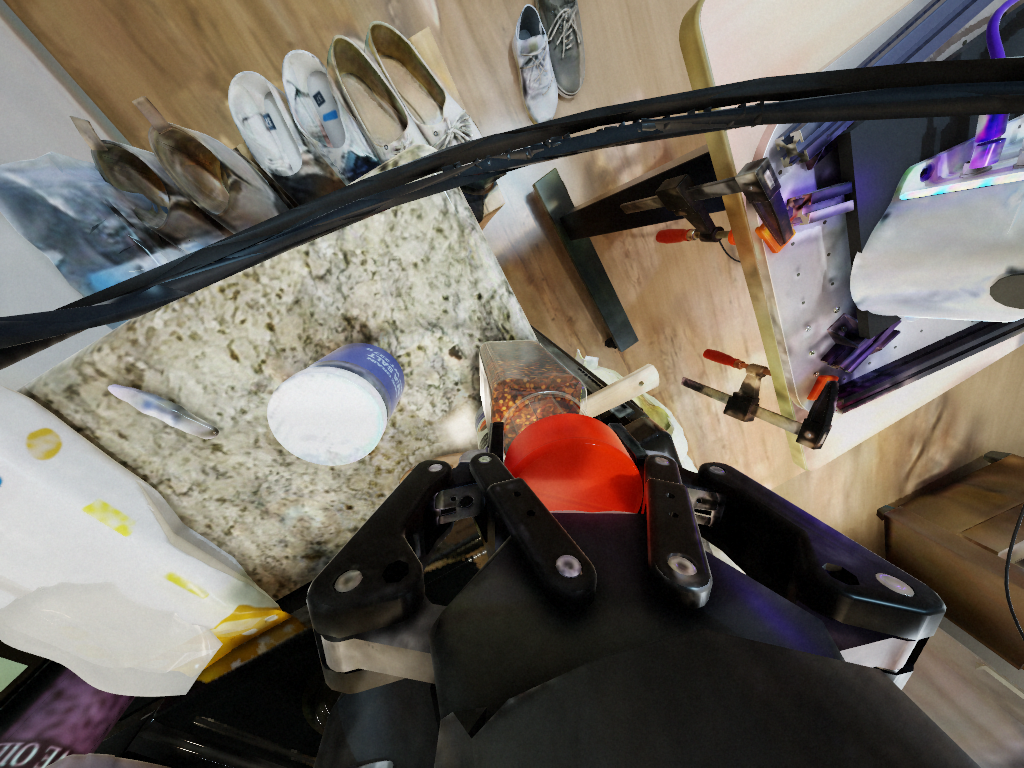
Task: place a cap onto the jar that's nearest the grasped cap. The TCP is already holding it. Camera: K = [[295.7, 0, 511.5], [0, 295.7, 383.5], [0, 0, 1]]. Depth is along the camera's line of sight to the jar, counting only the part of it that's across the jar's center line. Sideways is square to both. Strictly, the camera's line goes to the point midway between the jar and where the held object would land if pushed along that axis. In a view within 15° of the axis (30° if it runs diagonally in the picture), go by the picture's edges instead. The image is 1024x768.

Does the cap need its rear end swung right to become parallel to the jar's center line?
Yes
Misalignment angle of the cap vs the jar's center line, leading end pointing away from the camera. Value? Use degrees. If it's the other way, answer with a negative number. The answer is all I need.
+5.1
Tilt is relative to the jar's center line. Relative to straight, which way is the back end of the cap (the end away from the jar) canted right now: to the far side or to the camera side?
Camera side
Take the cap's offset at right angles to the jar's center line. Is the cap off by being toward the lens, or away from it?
Toward the lens, 2.3 mm.
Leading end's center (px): (564, 467)
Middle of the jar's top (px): (556, 456)
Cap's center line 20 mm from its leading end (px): (572, 498)
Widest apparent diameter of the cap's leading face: 122 px
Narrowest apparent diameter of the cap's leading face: 100 px
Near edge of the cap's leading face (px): (539, 418)
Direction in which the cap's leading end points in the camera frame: [0.00, -0.36, 0.93]
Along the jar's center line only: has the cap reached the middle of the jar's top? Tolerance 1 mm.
No
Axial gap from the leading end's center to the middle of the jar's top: 12.3 mm
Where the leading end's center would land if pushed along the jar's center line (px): (556, 452)
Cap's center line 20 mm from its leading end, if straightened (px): (580, 498)
